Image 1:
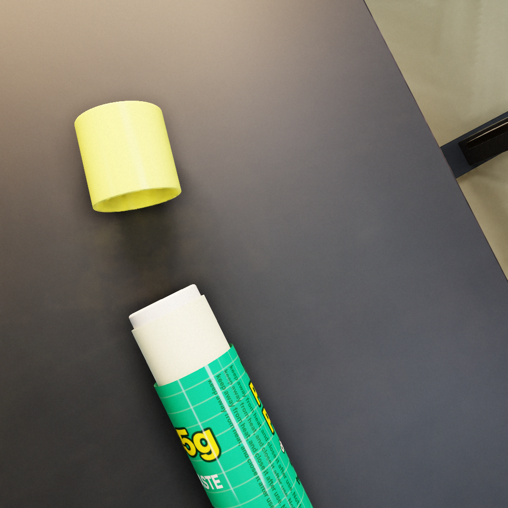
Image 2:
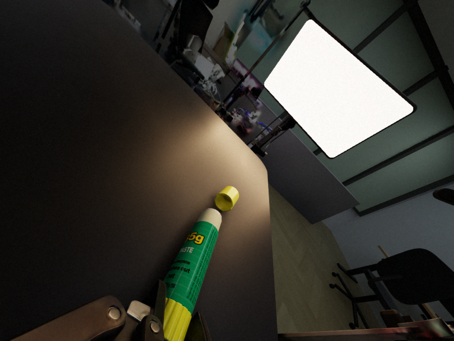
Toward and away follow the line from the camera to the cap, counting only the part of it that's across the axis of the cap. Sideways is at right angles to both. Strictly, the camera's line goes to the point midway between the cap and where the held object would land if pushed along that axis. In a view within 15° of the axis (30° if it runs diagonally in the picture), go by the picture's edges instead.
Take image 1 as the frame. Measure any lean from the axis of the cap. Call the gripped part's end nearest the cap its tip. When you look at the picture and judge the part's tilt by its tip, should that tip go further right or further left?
The tip should go further right.
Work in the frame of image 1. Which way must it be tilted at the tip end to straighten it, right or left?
right
